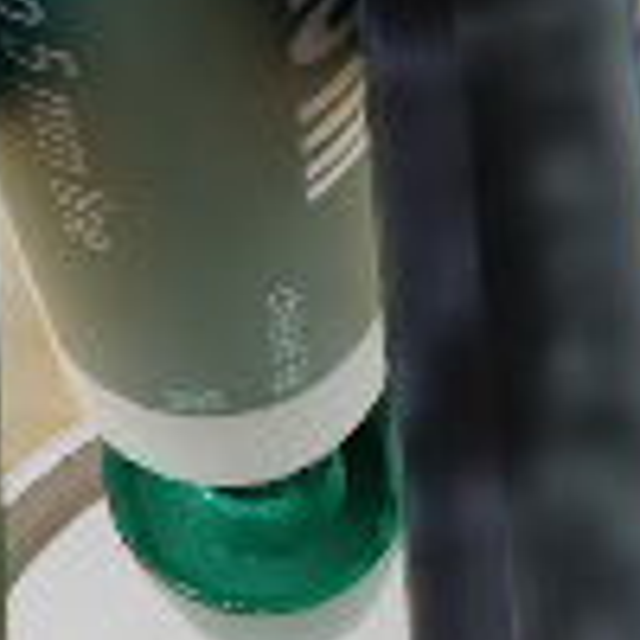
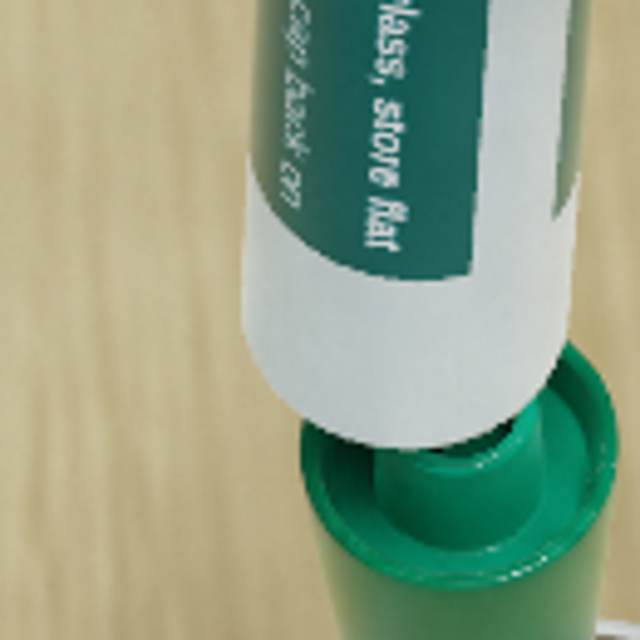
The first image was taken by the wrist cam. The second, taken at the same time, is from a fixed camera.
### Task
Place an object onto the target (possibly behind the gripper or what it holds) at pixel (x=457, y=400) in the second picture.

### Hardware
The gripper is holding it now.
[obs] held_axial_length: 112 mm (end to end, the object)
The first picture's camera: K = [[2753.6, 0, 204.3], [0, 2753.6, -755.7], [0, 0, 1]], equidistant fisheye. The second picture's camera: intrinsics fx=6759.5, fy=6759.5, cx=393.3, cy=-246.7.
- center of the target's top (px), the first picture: (253, 443)
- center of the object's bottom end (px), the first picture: (226, 327)
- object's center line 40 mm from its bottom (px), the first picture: (181, 95)
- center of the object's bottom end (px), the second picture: (404, 312)
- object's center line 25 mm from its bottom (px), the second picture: (420, 64)
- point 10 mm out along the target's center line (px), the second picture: (453, 314)
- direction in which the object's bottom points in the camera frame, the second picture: [-0.03, 0.59, 0.81]
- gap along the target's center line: 0.0132 m
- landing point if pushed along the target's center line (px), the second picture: (410, 427)
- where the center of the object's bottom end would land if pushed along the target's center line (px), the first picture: (239, 394)
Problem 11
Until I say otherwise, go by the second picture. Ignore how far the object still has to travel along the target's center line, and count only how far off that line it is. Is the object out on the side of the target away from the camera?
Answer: No
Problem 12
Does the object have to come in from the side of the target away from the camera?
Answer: No
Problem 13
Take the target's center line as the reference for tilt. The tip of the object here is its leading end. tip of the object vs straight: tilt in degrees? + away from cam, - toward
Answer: -2°
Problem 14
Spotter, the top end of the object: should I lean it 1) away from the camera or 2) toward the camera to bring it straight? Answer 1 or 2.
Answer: 2
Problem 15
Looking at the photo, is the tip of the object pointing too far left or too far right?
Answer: It's pointing too far left.
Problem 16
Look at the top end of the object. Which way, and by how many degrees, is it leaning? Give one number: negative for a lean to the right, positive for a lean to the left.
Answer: -4°
